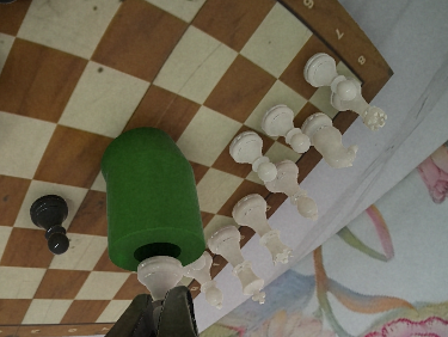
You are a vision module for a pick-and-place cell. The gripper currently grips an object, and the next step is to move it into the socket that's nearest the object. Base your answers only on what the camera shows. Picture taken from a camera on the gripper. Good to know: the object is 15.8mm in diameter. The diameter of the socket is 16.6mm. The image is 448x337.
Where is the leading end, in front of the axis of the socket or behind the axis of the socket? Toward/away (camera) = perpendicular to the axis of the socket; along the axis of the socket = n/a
Behind
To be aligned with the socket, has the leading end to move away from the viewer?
No
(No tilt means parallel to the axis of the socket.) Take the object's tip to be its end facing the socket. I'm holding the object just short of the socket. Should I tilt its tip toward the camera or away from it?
Toward the camera.
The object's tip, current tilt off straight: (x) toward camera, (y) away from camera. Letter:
y
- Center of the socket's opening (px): (157, 253)
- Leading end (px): (159, 266)
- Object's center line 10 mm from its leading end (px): (161, 292)
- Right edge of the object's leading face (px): (182, 265)
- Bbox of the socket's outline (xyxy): [133, 242, 181, 263]
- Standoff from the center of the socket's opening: 3.3 mm
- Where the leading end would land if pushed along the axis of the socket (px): (158, 258)
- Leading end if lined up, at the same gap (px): (158, 262)
